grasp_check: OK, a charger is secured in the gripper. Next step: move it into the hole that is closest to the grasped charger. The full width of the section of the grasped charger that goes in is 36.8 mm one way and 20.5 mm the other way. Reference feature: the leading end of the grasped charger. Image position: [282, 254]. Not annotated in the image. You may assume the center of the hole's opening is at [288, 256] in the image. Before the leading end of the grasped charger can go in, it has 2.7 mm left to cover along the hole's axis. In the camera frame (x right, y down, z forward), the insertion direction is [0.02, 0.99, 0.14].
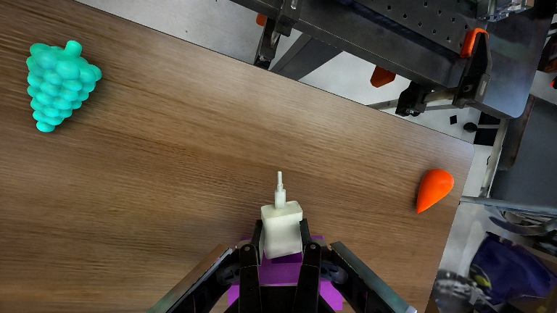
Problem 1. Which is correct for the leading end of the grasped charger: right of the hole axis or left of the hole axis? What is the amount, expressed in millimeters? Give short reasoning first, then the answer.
Leading end at [282, 254], hole at [288, 256]
Gap along the axis ≈ 2.7 mm
Pushed straight in, it lands at [282, 257]
Its miss has a component of 6.7 px left
Scale that way ≈ 0.96 px/mm
Offset = 6.7 / 0.96 = 7.0 mm
Answer: Left, 7.0 mm

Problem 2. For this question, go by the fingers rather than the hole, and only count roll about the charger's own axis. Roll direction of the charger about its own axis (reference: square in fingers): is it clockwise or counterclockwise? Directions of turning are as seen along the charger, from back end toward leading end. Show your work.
Across its leading end, its midline runs from [275, 256] to [288, 253]
Square in the fingers, that would run from [275, 254] to [289, 254]
So it's rolled about 15° counterclockwise
Answer: Counterclockwise

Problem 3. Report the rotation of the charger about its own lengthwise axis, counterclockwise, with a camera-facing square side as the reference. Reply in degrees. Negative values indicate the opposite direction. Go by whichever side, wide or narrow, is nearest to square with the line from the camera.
+14

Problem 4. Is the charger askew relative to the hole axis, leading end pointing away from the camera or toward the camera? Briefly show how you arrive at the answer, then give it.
If it were straight, the charger would be seen about 56° from end-on
It's seen about 43° from end-on
Its back end leans 56 - 43 = 13° toward the camera, so its leading end points away from the camera
Answer: Away

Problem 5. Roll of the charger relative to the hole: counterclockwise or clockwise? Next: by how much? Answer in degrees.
Counterclockwise, 12°

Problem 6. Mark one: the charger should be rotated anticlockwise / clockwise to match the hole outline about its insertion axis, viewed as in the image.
clockwise
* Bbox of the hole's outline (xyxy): [270, 249, 308, 263]
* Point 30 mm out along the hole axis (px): [288, 229]
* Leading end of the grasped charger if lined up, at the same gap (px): [288, 253]
